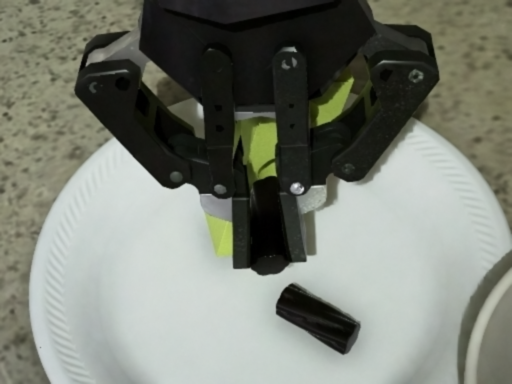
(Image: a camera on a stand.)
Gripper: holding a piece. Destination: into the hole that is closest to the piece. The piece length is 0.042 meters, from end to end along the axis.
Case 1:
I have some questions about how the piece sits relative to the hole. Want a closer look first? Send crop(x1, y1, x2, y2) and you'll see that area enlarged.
crop(190, 150, 360, 320)
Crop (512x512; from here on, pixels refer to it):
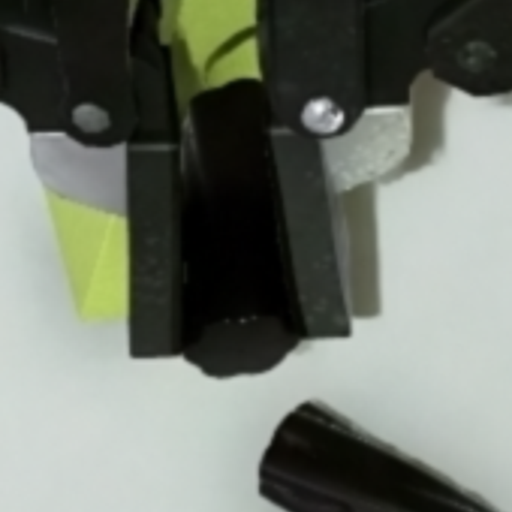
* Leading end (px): x=237, y=104
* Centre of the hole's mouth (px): x=265, y=61
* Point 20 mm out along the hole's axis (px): x=301, y=171
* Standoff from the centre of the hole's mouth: 6 mm
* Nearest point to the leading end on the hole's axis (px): x=275, y=92
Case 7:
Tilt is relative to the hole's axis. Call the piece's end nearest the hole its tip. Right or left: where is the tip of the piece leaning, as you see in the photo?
right
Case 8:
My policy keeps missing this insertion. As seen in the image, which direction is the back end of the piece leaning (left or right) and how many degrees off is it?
Left, 12 degrees
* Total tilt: 12°
